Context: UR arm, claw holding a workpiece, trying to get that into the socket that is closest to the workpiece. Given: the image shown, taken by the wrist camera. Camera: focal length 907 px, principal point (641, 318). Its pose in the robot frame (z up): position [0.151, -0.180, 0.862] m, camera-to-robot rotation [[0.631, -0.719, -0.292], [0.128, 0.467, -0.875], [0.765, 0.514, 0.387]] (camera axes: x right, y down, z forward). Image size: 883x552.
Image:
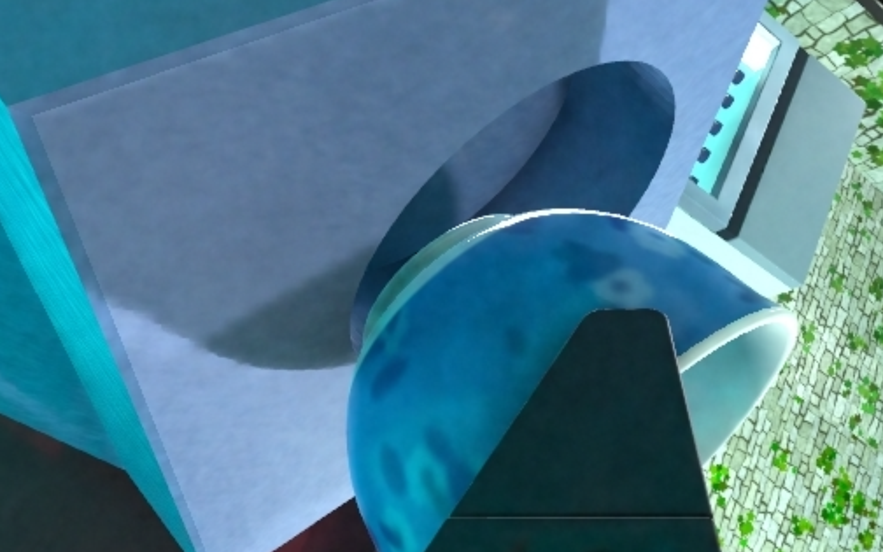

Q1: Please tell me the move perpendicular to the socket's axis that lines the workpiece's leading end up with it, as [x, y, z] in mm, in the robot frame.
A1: [14.2, -11.0, 8.9]
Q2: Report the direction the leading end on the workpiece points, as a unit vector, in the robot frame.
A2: [-0.03, -0.67, -0.74]
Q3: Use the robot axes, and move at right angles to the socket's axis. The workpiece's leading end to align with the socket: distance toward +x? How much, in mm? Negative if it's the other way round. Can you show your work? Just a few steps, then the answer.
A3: Move to the right ≈ 18.5 mm, along [0.93, -0.29, 0.24]
Move further from the camera ≈ 7.7 mm, along [-0.38, -0.72, 0.59]
x: 18.5 × 0.93 + 7.7 × -0.38 = 14.3 mm
So: 14.3
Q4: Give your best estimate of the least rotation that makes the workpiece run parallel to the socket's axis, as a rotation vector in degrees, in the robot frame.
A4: [3, -1, 1]
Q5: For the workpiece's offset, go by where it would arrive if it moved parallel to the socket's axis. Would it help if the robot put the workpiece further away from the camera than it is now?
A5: Yes
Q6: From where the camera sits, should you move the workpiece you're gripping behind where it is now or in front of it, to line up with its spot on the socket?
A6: Behind
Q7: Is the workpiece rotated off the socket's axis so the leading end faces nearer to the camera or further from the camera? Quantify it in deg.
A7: 3 deg further
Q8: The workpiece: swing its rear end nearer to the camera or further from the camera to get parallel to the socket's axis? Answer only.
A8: Further
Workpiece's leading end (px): (451, 293)
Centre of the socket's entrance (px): (526, 230)
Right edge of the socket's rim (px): (674, 95)
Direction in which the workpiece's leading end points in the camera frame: [-0.67, -0.68, 0.31]
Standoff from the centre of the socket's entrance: 2.6 mm
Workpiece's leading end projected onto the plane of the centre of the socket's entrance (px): (443, 283)
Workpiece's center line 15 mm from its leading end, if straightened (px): (503, 349)
